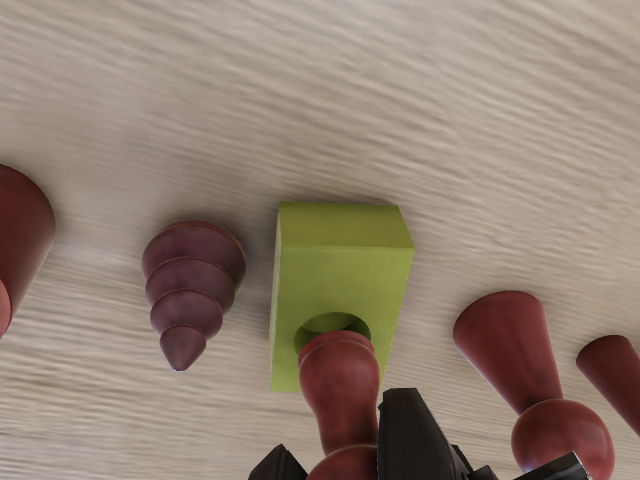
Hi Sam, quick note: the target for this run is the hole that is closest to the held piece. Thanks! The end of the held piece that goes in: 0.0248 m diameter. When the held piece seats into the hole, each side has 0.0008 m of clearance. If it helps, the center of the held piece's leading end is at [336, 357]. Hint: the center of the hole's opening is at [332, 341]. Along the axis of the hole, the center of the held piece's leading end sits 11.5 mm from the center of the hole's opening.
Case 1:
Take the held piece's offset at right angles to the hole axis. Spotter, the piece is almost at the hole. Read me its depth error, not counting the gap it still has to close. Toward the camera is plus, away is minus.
+4.6 mm
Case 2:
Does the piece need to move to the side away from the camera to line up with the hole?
Yes
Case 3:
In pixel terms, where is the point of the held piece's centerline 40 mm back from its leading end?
[356, 471]
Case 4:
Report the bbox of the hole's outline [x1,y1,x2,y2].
[293, 312, 371, 368]
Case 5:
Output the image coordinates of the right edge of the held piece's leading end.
[374, 350]
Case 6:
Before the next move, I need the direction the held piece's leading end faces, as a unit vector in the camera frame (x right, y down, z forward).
[-0.10, -0.55, 0.83]
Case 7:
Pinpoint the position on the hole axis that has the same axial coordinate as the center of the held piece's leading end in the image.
[336, 367]
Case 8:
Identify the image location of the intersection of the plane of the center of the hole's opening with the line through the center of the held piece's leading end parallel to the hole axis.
[331, 331]
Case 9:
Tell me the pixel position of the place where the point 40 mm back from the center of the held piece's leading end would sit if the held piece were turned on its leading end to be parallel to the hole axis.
[354, 473]
